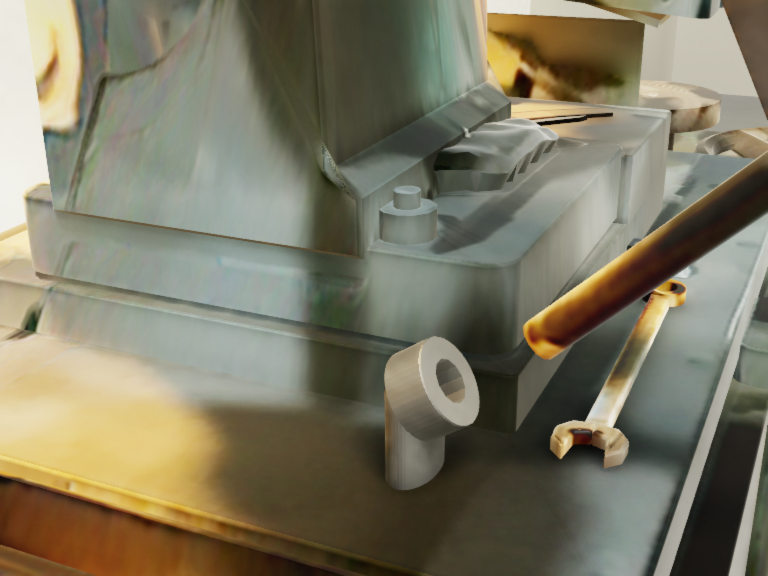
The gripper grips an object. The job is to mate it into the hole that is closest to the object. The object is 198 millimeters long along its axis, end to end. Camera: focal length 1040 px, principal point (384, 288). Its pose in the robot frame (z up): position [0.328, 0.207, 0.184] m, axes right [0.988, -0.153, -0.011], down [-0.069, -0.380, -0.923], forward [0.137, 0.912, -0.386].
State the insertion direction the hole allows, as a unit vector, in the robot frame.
[-0.70, 0.45, -0.56]

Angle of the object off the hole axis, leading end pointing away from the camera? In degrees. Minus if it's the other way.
2

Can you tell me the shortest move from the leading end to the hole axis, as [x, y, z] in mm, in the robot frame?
[0.4, 0.1, -0.4]

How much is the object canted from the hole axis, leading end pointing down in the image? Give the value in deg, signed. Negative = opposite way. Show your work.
Leading end at (538, 340)
50 mm back along its center line: (675, 245)
If it were straight, that would be at (693, 272)
The difference has a component of 31.3 px up in the image
At about 3.76 px/mm, that's 31.3 / 3.76 = 8.3 mm
Its back end leans asin(8.3 / 50) = 10° that way, so its leading end points down in the image
Answer: 10

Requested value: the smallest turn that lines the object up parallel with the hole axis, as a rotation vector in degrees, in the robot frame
[5, 8, 0]

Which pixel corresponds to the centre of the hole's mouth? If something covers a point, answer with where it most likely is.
(450, 380)

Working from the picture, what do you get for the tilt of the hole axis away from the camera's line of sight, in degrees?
59°

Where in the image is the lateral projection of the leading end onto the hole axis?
(539, 341)

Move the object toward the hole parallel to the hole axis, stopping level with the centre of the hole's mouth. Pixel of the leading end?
(449, 379)
